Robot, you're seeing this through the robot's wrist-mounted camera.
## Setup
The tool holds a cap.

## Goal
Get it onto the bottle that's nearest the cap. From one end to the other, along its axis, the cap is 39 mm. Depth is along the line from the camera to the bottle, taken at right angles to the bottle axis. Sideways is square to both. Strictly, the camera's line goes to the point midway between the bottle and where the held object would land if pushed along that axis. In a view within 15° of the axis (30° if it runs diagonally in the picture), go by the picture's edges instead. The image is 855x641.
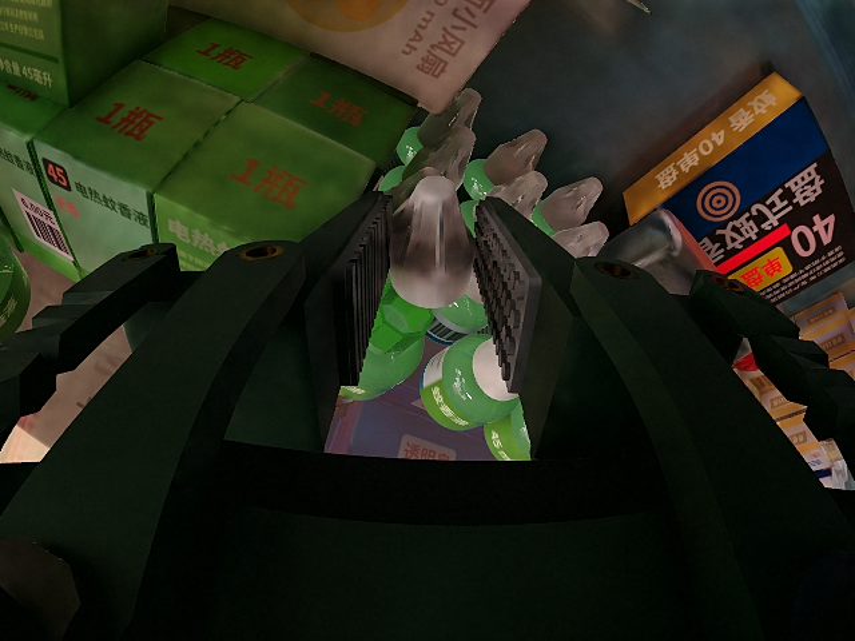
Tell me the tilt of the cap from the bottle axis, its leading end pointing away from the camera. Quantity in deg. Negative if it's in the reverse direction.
+16
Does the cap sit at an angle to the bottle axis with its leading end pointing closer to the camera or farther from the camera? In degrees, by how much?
16 degrees farther
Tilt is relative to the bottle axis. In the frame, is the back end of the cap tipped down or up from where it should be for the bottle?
up
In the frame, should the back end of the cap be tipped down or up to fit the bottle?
down
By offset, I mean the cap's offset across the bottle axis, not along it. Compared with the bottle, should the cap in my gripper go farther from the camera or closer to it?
It should go closer to the camera.
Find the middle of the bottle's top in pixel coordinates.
(406, 308)
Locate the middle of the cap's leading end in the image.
(430, 273)
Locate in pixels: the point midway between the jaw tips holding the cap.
(432, 232)
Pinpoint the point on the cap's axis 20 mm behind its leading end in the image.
(433, 234)
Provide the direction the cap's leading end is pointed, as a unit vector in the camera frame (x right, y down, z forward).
[-0.03, 0.46, 0.89]
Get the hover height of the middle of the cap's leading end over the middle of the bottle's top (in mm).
11.1
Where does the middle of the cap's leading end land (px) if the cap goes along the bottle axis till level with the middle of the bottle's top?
(415, 288)
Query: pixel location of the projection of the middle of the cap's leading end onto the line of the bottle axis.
(421, 294)
